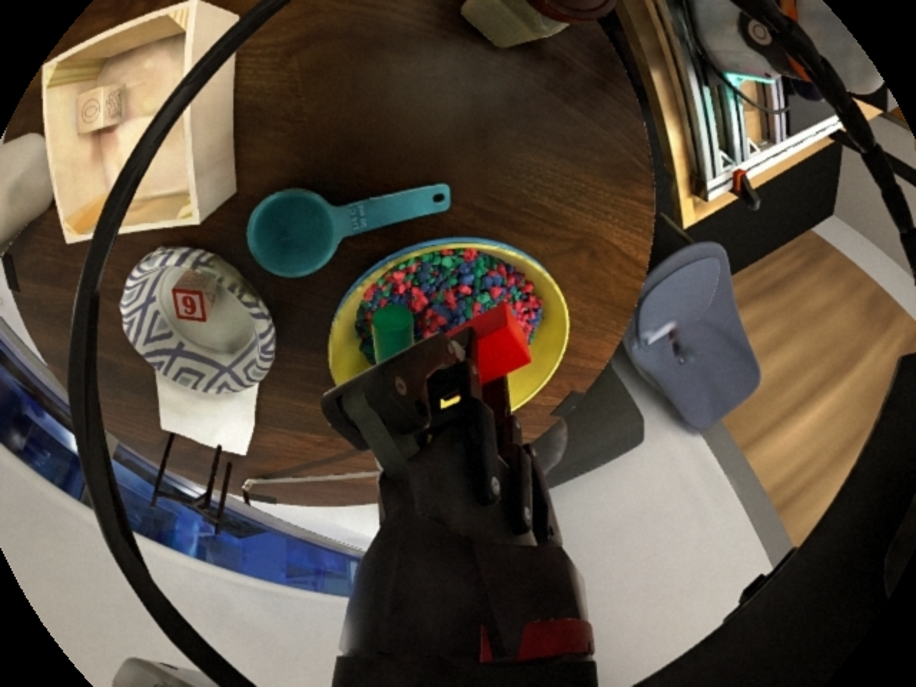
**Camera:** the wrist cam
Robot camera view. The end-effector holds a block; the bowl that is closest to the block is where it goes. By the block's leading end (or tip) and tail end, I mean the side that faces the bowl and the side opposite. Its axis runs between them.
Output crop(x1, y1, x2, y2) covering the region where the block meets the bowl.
crop(210, 0, 750, 540)
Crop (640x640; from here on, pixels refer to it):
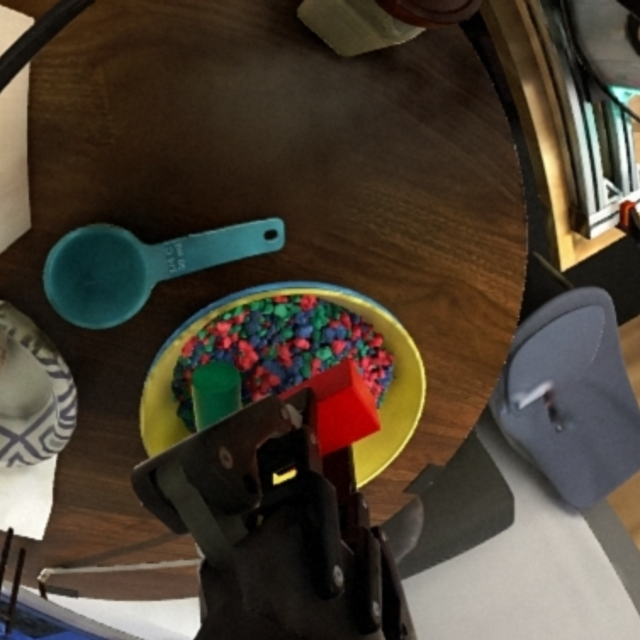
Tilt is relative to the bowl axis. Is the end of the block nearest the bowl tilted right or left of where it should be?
right
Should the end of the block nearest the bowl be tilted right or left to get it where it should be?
left
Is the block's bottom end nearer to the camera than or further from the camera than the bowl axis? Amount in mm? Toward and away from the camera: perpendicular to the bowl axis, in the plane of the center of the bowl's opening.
nearer, 24 mm
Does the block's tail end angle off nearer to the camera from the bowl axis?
yes
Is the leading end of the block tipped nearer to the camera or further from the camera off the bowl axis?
further
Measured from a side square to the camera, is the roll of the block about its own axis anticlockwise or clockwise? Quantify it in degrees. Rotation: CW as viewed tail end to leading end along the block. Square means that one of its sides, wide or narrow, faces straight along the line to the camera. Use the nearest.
anticlockwise, 32.9°
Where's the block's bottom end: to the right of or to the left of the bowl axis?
right
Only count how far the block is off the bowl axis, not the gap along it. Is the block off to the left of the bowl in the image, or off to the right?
It's off to the right.
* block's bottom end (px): (313, 403)
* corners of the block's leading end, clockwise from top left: (252, 408), (348, 356), (375, 398), (283, 444)
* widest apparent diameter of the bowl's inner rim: 279 px
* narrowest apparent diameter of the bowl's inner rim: 207 px
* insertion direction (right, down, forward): [-0.18, -0.65, 0.74]
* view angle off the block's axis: 33.2°
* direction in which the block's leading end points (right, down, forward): [0.05, -0.56, 0.83]
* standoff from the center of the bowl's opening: 14 mm
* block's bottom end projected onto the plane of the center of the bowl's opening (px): (308, 387)
